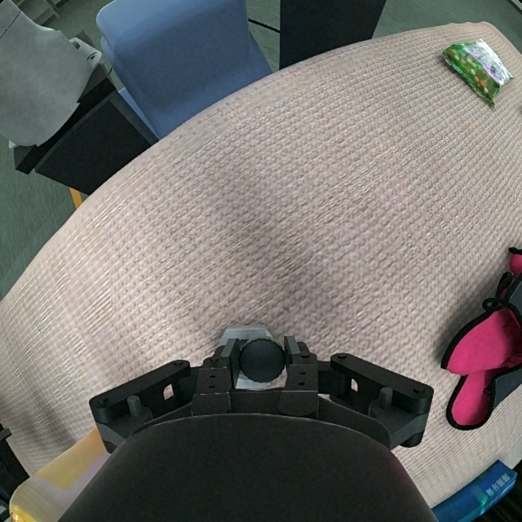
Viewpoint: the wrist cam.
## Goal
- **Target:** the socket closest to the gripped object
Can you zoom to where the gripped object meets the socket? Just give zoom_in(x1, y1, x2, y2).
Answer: zoom_in(190, 290, 330, 430)
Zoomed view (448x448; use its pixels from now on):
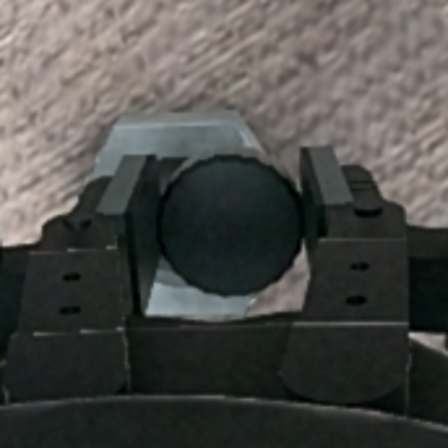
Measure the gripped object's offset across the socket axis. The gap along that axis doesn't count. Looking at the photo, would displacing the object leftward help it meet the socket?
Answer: Yes
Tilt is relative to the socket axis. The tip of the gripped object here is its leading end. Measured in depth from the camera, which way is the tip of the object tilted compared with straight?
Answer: Away from the camera
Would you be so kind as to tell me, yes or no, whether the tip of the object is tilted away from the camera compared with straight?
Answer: Yes
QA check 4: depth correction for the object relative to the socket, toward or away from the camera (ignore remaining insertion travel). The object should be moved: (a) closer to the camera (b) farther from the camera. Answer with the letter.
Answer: b
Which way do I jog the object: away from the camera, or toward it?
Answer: away
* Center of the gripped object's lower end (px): (232, 213)
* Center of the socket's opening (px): (180, 224)
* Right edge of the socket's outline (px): (250, 238)
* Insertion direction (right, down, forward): [0.04, 0.05, 1.00]
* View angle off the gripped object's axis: 12 degrees
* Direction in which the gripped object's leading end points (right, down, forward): [0.03, 0.17, 0.99]
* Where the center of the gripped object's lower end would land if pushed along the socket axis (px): (234, 191)
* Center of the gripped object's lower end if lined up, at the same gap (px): (172, 248)
